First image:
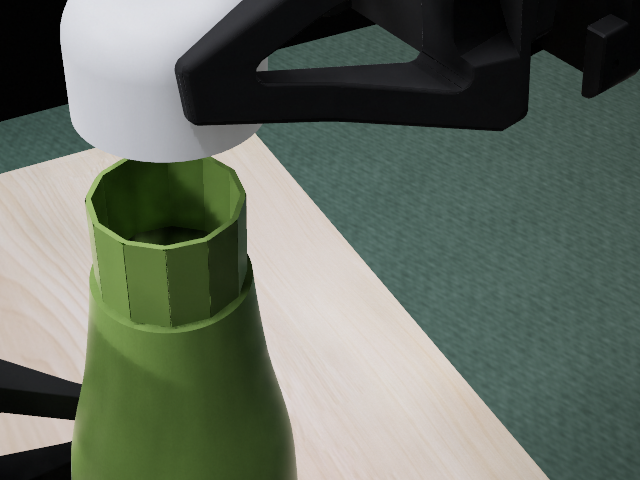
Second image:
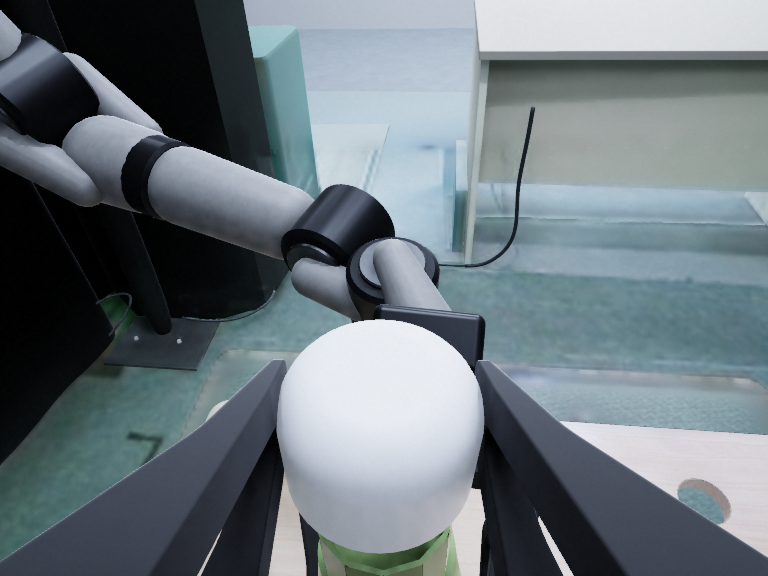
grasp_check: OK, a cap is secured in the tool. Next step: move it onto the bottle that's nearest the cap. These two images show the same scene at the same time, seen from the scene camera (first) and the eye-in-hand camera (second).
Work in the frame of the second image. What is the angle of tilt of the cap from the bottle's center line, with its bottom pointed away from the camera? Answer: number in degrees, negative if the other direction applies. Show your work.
If it were straight, the cap would be seen about 32° from end-on
It's seen about 31° from end-on
Its back end leans 32 - 31 = 1° closer to the camera, so its bottom points farther from the camera
Answer: 1
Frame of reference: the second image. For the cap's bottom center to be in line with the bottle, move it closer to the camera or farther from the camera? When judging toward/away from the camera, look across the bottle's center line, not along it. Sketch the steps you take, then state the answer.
The second image: bottom at (379, 458), bottle at (383, 501)
The first image: bottom at (170, 107), bottle at (166, 195)
Let g be the gap along the axis, d the offset away from the second image's camera, and s the offset to the right in the second image
s ≈ -0.2 mm
In the second image it looks 9.3 mm out along the axis: 0.47 g + 0.88 d = 9.3
In the first image it looks 19.5 mm out along the axis: 0.78 g - 0.32 d + 0.54 s = 19.5
Solving: g = 24.2 mm, d = -2.3 mm
Answer: Farther
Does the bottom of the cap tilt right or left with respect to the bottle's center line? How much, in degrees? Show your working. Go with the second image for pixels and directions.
Bottom at (379, 458)
30 mm back along its center line: (382, 374)
If it were straight, that would be at (374, 373)
The difference has a component of 8.1 px right
At about 5.11 px/mm, that's 8.1 / 5.11 = 1.6 mm
Its back end leans asin(1.6 / 30) = 3° that way, so its bottom points left
Answer: 3 deg left
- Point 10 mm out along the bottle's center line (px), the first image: (164, 161)
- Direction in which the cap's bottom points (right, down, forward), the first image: [-0.02, 0.78, 0.62]
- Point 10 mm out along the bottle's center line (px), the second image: (382, 481)
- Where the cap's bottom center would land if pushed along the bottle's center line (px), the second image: (383, 509)
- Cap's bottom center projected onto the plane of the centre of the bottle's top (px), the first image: (174, 192)
